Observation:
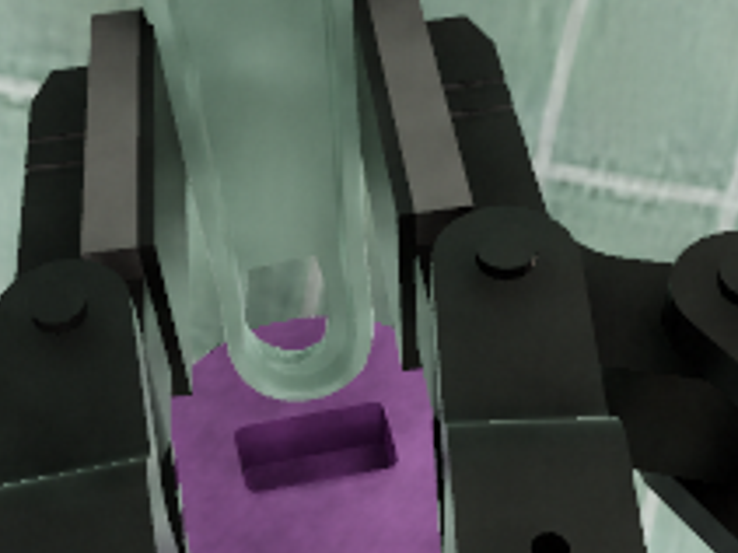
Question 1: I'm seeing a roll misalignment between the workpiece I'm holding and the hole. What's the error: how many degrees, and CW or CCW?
5° CW
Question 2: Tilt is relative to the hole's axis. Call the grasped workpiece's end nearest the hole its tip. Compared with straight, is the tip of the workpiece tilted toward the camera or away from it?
The tip is tilted 3° away from the camera.
